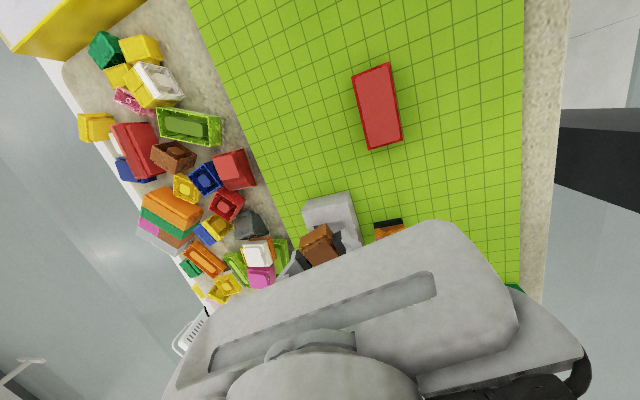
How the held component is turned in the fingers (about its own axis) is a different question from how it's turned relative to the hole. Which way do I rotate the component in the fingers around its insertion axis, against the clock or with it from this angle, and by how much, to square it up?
With the clock, 5.7°
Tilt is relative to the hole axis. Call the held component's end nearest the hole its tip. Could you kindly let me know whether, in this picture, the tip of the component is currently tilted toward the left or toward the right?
The tip is tilted toward the left.
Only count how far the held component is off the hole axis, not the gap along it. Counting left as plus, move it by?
-9.8 mm
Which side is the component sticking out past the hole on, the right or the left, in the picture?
left
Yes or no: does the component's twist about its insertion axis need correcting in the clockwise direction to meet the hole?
Yes
